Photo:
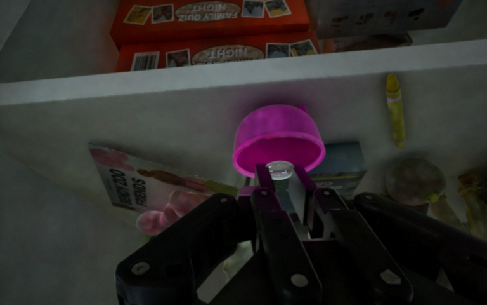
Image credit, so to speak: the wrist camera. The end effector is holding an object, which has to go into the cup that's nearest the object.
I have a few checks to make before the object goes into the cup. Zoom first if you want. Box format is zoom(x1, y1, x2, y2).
zoom(190, 100, 340, 250)
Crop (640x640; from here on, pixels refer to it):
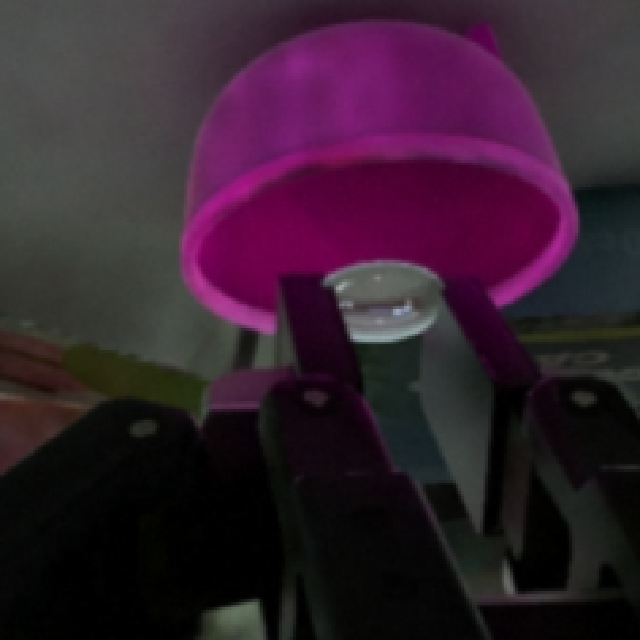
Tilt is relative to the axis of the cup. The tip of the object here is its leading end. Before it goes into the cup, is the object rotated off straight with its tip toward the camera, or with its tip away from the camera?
It's rotated with its tip toward the camera.
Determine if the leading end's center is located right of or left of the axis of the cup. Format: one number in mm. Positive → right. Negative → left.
-0.5
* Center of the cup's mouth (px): [377, 260]
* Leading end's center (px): [377, 281]
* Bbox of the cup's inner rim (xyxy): [195, 161, 565, 335]
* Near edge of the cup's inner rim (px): [366, 162]
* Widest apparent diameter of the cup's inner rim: 372 px
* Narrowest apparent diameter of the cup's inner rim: 168 px
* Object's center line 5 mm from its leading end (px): [379, 312]
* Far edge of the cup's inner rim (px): [386, 333]
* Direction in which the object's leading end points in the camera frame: [-0.02, -0.90, 0.44]
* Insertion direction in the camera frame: [-0.04, -0.87, 0.50]
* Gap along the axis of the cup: 3.3 mm
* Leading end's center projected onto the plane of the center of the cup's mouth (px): [374, 261]
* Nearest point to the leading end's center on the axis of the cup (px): [380, 279]
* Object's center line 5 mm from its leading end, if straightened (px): [380, 312]
